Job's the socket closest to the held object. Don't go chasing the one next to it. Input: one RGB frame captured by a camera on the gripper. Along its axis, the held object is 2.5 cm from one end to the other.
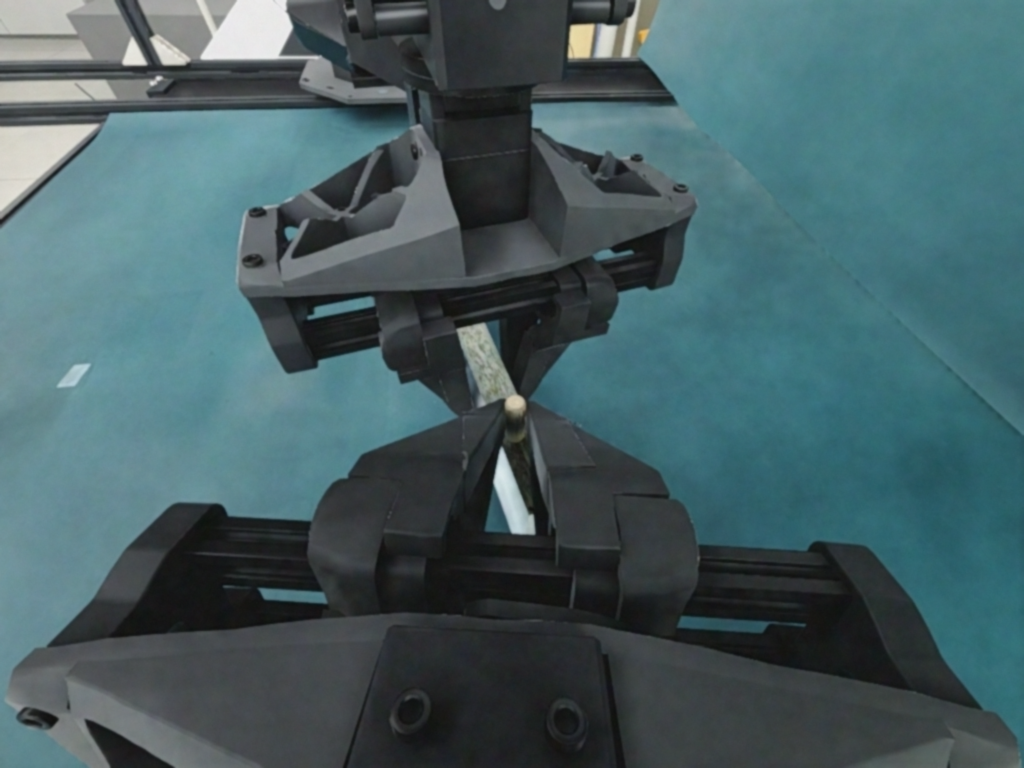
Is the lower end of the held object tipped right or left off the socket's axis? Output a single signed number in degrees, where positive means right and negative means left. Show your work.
Lower end at [514, 436]
20 mm back along its center line: [515, 408]
If it were straight, that would be at [516, 408]
The difference has a component of 1.2 px left
At about 2.62 px/mm, that's 1.2 / 2.62 = 0.5 mm
Its rear end leans asin(0.5 / 20) = 1° that way, so its lower end points right
Answer: 1
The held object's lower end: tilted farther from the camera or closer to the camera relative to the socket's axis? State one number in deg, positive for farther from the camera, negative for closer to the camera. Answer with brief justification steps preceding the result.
If it were straight, the held object would be seen about 32° from end-on
It's seen about 32° from end-on
Its rear end leans 32 - 32 = 0°
Answer: 0
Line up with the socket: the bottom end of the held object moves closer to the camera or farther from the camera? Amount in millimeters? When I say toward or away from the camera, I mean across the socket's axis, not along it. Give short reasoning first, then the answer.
Lower end at [514, 436], socket at [516, 434]
Gap along the axis ≈ 2.1 mm
Pushed straight in, it lands at [514, 438]
Its miss has a component of 4.7 px closer to the camera
Scale that way ≈ 2.02 px/mm
Offset = 4.7 / 2.02 = 2.3 mm
Answer: Farther, 2.3 mm
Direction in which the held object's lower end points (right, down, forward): [-0.01, 0.63, 0.78]
